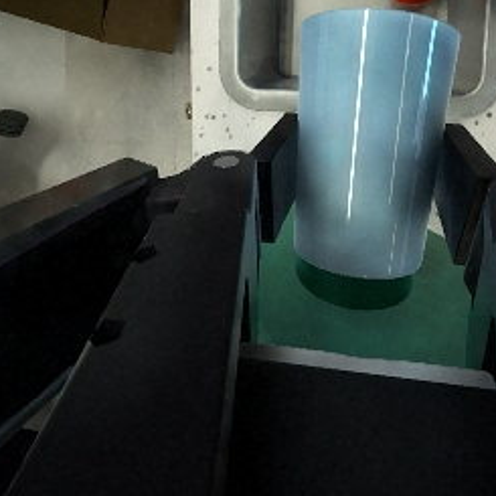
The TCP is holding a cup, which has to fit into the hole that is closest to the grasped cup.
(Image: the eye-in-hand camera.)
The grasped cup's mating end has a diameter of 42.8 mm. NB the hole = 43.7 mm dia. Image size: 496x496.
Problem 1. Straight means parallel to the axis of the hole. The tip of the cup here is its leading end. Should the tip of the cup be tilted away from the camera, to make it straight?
Yes
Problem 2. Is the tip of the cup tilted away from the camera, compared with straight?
No
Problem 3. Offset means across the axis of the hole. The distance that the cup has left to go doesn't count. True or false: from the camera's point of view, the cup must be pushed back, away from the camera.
True
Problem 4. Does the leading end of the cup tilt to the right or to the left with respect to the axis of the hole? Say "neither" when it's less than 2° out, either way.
neither
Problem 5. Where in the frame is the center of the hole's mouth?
(353, 269)
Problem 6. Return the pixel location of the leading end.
(356, 251)
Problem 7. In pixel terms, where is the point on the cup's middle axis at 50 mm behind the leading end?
(373, 86)
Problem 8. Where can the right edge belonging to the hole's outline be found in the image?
(412, 279)
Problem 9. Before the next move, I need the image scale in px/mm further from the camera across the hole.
1.5
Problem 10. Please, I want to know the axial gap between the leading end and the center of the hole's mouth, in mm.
19.8 mm
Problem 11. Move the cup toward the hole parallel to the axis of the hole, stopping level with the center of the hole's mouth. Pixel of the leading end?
(349, 312)
